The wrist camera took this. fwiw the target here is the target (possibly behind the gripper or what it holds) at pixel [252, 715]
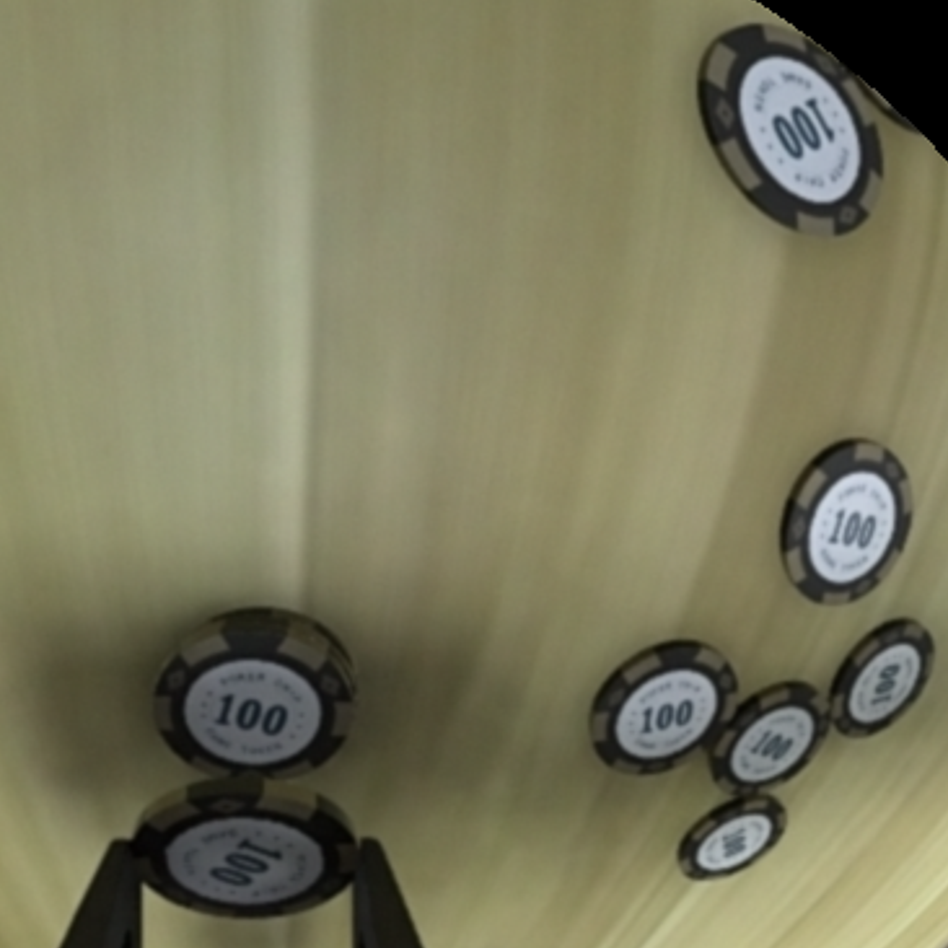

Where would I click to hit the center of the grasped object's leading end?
[245, 849]
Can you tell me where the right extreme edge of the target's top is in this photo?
[353, 723]
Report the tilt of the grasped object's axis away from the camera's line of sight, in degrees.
56°
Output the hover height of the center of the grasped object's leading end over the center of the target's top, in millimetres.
28.6 mm
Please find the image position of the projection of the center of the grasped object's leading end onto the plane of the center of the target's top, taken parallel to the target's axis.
[252, 738]
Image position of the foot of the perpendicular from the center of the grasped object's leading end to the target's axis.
[245, 827]
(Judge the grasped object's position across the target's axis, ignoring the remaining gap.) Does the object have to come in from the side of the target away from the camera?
Yes
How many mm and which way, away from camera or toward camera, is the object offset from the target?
6.2 mm away from the camera.
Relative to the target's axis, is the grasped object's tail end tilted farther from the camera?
Yes
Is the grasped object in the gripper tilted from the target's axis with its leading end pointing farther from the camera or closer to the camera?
Closer
